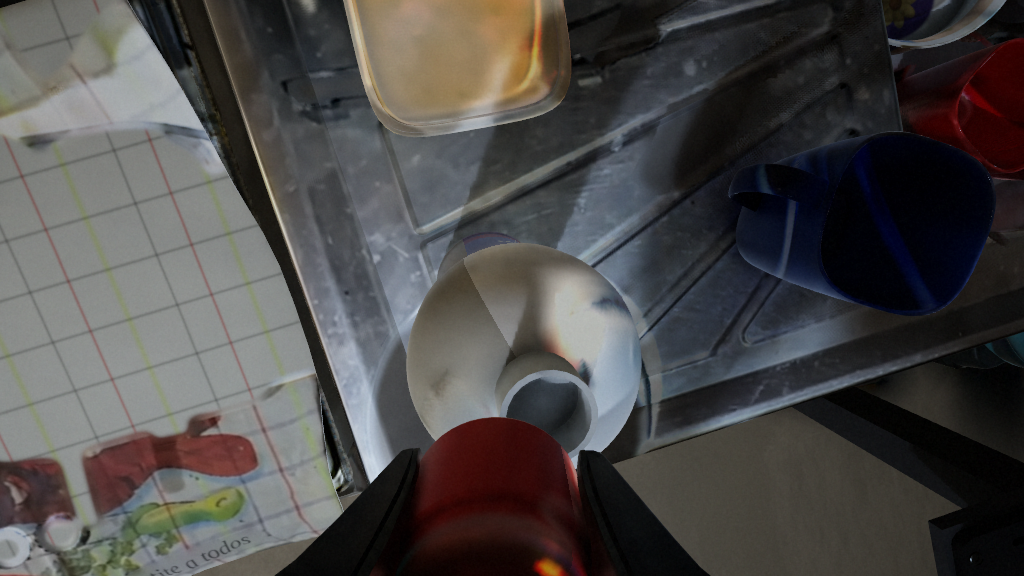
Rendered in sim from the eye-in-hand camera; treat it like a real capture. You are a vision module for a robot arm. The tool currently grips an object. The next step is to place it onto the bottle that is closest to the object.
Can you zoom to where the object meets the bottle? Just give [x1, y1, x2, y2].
[310, 166, 720, 576]
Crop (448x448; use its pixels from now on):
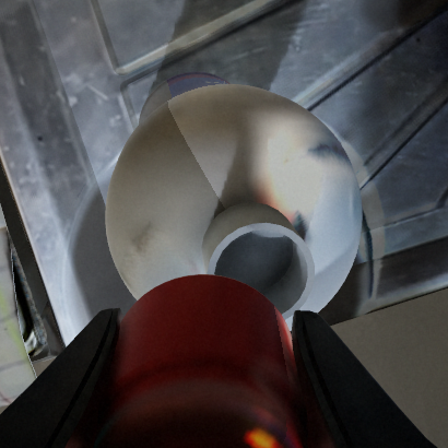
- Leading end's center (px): (203, 351)
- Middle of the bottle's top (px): (261, 275)
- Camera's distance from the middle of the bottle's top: 12.6 cm
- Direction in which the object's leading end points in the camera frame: [-0.01, -0.22, 0.97]
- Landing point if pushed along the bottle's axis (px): (194, 284)
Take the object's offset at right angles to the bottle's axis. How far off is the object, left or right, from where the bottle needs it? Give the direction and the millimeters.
14 mm left
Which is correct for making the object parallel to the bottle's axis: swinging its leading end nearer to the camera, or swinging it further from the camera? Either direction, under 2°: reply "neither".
Further
